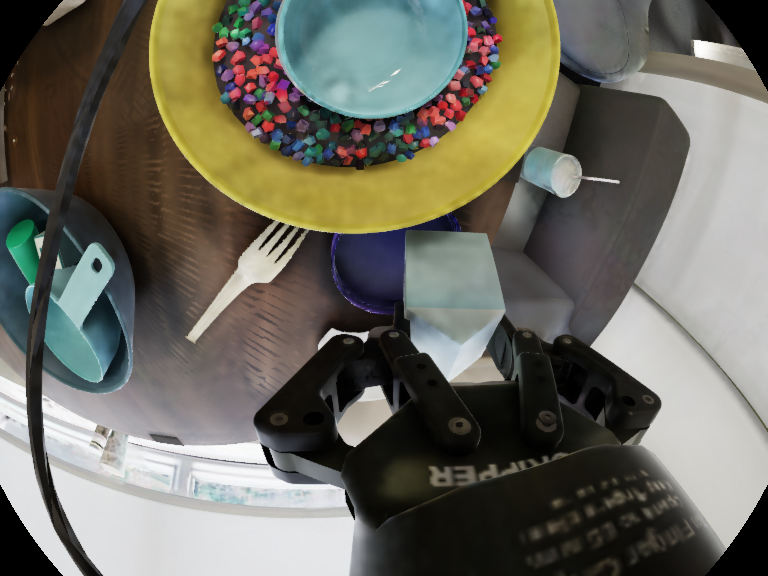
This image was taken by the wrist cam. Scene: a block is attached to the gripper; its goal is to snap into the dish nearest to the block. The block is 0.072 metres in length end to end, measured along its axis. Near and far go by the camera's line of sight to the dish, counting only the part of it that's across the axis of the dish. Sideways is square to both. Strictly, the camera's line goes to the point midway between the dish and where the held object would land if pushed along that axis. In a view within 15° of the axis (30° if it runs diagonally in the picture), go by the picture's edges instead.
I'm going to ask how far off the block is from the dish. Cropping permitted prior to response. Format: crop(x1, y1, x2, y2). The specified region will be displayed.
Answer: crop(240, 160, 540, 460)
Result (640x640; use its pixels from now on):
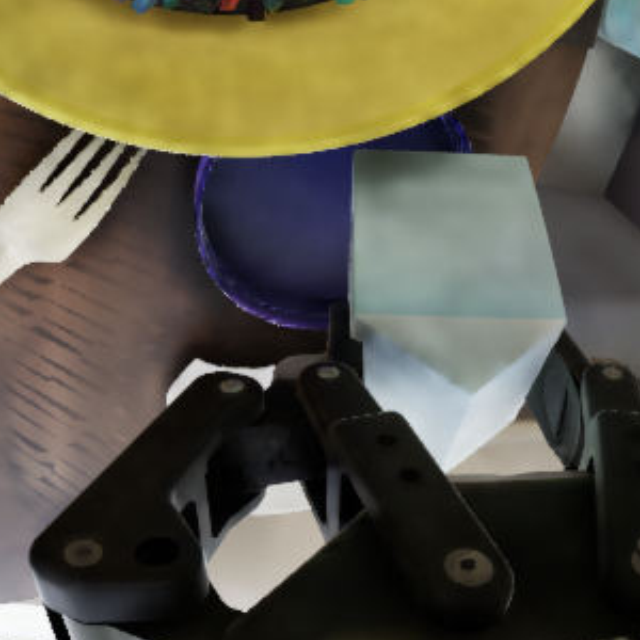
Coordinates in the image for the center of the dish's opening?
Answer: (342, 214)
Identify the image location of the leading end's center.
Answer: (430, 214)
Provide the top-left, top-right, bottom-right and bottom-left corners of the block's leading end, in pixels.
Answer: (352, 145), (526, 154), (493, 271), (348, 265)
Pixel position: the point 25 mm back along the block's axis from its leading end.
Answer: (435, 281)
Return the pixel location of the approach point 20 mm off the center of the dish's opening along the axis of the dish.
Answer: (358, 248)
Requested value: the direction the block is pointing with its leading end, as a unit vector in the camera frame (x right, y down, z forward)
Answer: [0.07, -0.78, 0.62]
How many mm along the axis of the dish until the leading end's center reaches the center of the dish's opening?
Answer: 14.2 mm
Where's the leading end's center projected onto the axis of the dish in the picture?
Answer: (353, 238)
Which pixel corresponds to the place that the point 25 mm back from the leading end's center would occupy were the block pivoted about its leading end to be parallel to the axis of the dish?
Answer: (463, 260)
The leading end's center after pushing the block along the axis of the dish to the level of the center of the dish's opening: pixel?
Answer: (415, 192)
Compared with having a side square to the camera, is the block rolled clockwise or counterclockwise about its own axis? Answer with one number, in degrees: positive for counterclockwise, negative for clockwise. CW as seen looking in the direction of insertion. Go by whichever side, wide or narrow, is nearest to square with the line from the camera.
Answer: -9.7
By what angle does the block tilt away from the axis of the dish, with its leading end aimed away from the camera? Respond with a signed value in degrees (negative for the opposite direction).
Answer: -7.2
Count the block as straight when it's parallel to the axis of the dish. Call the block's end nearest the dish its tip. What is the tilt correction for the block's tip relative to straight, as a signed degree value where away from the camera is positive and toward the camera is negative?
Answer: +7.2°
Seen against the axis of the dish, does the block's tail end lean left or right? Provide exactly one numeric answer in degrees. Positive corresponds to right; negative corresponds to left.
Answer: -21.3
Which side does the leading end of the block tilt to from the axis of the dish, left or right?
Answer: Right
